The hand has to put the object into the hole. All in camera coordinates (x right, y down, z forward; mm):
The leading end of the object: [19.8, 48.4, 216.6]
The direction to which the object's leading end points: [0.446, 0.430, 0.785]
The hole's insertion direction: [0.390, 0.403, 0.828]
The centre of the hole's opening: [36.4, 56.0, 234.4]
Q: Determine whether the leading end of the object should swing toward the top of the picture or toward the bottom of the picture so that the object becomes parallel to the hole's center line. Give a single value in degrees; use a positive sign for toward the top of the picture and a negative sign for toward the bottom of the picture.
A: 2
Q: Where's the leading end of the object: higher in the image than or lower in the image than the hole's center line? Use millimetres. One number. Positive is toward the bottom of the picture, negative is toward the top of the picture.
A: 0.9
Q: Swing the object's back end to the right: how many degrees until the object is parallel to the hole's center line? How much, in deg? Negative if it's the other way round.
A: 4
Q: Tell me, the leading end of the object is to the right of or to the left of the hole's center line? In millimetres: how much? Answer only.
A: 7.7 mm left
